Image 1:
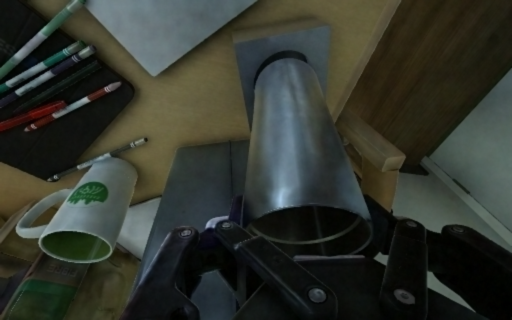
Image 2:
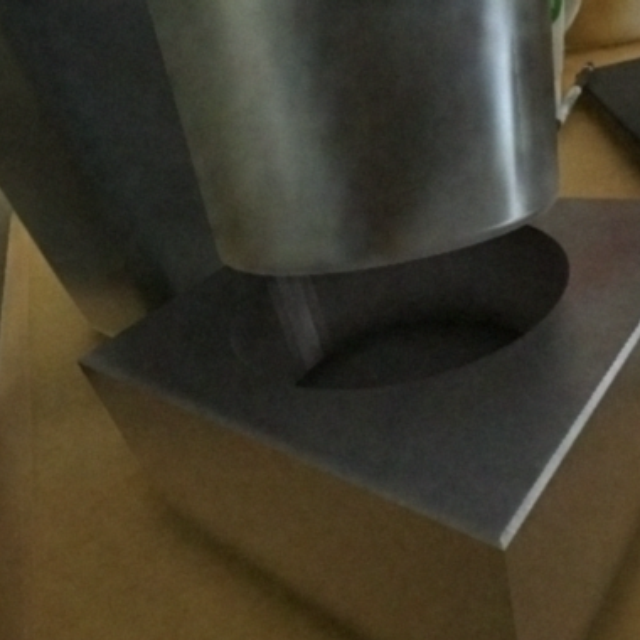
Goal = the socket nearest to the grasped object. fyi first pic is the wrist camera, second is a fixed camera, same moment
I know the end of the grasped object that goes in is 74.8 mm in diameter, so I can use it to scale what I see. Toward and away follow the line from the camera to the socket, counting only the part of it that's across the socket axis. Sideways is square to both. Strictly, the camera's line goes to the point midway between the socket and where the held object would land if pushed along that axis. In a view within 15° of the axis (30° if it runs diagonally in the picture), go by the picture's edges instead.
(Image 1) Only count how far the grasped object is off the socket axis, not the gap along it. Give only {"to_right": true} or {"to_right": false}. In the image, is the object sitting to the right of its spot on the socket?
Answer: {"to_right": false}

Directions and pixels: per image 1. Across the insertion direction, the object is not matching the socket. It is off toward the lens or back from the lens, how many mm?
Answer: Toward the lens, 1.2 mm.

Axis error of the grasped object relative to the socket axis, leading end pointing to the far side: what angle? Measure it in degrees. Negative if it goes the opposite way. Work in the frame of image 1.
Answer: 0

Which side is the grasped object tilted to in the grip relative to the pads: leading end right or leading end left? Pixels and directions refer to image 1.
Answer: Right

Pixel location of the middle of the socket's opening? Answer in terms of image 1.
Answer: (285, 84)

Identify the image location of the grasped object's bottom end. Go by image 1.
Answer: (286, 89)

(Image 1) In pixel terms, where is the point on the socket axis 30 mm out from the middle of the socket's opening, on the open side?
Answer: (290, 94)

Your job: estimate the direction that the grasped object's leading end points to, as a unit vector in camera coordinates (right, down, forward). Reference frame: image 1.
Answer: [0.03, -0.71, 0.70]

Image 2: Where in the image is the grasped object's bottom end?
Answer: (383, 225)

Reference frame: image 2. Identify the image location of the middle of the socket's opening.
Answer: (390, 284)

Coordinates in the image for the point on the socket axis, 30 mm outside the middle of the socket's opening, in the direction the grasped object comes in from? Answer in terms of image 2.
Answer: (361, 159)

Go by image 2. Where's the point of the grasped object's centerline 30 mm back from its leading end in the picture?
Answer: (360, 80)

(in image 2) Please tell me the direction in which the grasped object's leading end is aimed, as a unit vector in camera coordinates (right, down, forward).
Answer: [0.19, 0.90, 0.40]

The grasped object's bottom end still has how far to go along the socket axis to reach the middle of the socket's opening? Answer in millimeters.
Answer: 14.3 mm

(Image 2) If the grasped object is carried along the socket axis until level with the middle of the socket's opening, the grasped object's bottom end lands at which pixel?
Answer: (396, 281)

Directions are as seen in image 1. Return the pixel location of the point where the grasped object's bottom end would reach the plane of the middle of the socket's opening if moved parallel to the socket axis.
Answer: (283, 84)

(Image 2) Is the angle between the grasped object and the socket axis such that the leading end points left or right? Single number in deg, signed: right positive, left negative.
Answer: -3

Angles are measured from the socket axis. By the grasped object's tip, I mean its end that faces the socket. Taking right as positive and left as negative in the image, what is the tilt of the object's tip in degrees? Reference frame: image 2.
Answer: -3°
